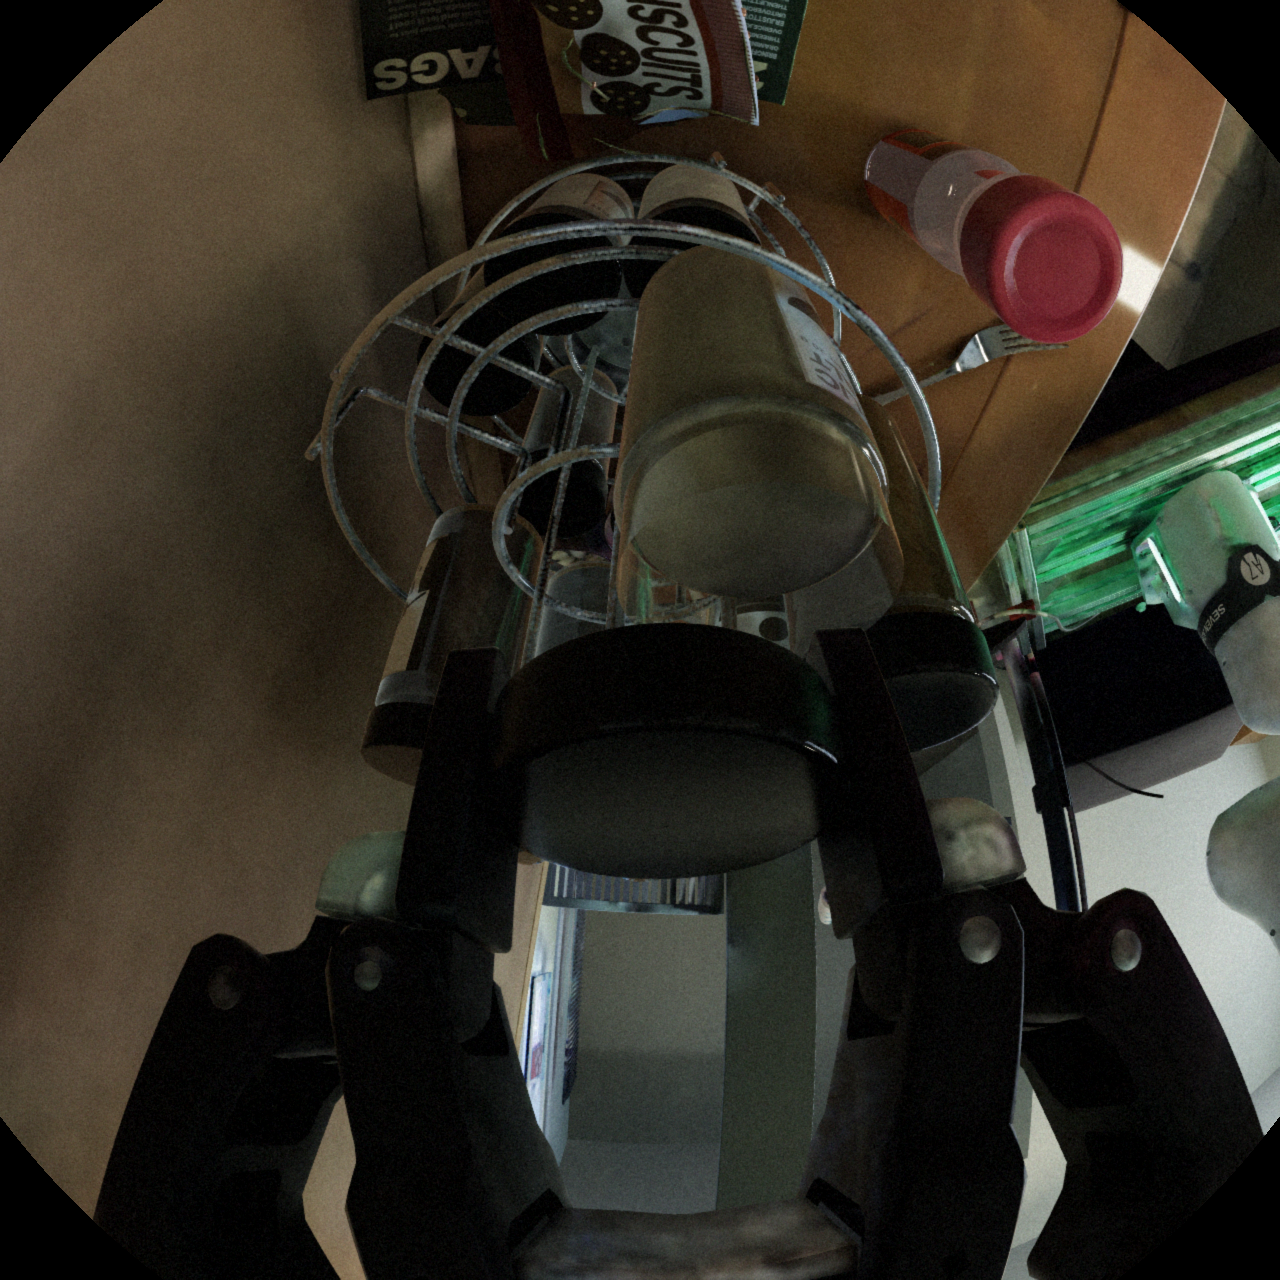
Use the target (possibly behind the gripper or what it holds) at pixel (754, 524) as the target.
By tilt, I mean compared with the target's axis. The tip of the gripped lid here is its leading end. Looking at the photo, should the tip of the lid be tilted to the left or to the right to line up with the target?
To the right.
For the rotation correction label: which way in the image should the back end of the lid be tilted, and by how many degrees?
Left, 4°
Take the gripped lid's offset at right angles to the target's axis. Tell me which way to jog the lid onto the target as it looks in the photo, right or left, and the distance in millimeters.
Right, 13.7 millimeters
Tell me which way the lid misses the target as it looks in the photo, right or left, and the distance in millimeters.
Left, 13.7 millimeters
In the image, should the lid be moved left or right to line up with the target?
Right
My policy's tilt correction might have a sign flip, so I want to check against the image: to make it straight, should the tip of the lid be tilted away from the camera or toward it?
The tip should be tilted toward the camera.
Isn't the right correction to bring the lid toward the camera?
Yes
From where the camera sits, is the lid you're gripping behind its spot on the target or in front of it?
Behind
